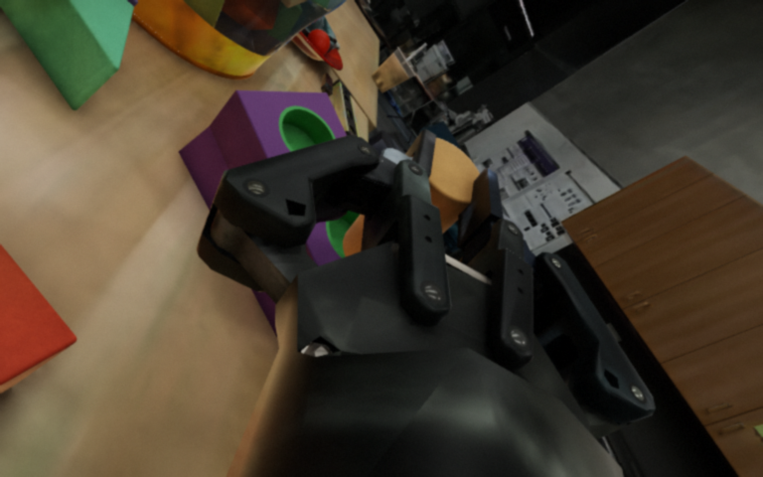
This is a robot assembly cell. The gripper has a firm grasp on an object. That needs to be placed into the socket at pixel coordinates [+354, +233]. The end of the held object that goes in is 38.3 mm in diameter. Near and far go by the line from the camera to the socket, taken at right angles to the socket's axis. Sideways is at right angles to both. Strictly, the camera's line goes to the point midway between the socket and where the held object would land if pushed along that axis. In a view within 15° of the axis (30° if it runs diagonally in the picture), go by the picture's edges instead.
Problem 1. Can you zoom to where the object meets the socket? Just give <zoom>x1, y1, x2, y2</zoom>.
<zoom>260, 130, 600, 470</zoom>
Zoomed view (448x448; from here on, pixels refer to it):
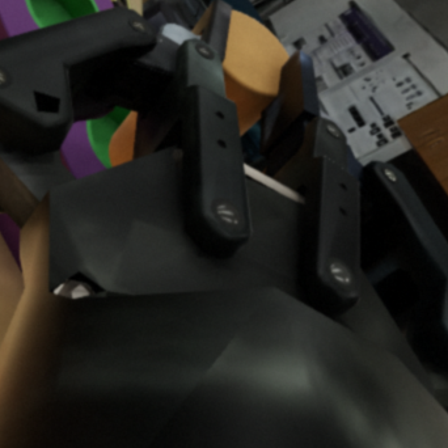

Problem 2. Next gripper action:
Tilt the object's back end 14° toward the bottom of the picture and 5° away from the viewer, pivoting on its leading end. Move the object 15.6 mm toward the top of the picture and 20.8 mm away from the viewer. Then guide it straight in.
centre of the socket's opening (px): [124, 136]
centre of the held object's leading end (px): [147, 162]
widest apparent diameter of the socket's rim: 83 px
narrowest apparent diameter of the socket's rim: 57 px
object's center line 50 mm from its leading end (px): [209, 93]
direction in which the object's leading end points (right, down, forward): [-0.48, 0.53, 0.70]
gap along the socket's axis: 24.7 mm
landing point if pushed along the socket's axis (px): [113, 179]
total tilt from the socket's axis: 15°
